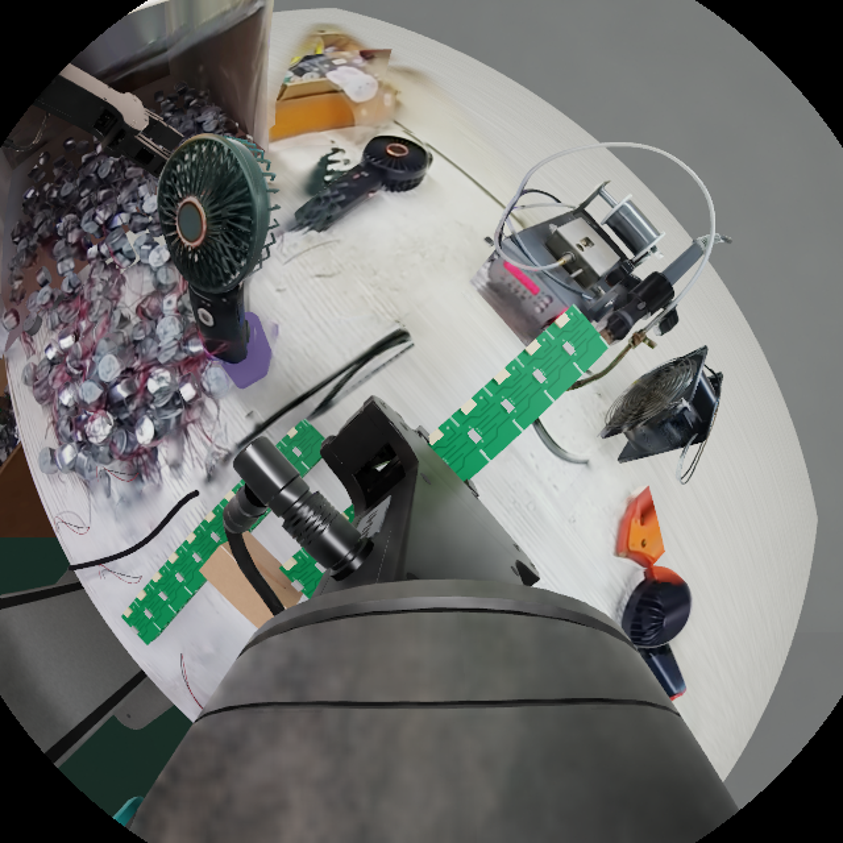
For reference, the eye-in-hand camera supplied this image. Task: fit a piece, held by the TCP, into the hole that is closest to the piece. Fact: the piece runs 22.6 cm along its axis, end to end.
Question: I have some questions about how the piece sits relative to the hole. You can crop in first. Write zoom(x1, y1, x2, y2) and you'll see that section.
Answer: zoom(220, 500, 370, 650)
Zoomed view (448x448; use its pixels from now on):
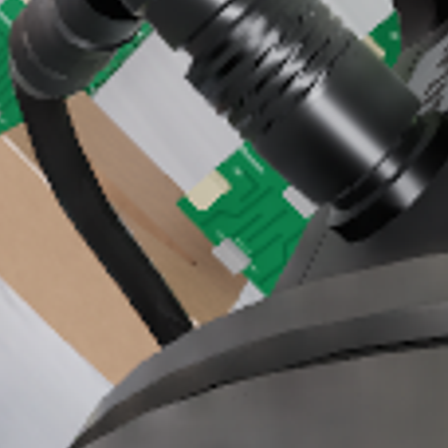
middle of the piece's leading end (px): (226, 260)
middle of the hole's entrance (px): (128, 208)
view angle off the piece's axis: 52 deg
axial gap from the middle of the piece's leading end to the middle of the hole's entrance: 3 mm
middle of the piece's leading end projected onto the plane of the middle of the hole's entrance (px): (217, 269)
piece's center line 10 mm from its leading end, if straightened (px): (256, 229)
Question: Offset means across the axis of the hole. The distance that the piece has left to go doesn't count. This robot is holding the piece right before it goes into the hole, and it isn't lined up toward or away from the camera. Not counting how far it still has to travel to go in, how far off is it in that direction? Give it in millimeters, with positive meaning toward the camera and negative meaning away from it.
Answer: -8 mm
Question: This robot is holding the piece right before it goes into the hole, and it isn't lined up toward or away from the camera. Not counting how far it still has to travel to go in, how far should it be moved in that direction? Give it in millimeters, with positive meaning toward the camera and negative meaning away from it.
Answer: +8 mm
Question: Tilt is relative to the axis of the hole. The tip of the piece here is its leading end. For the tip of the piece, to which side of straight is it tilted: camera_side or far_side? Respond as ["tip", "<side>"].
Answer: ["tip", "far_side"]
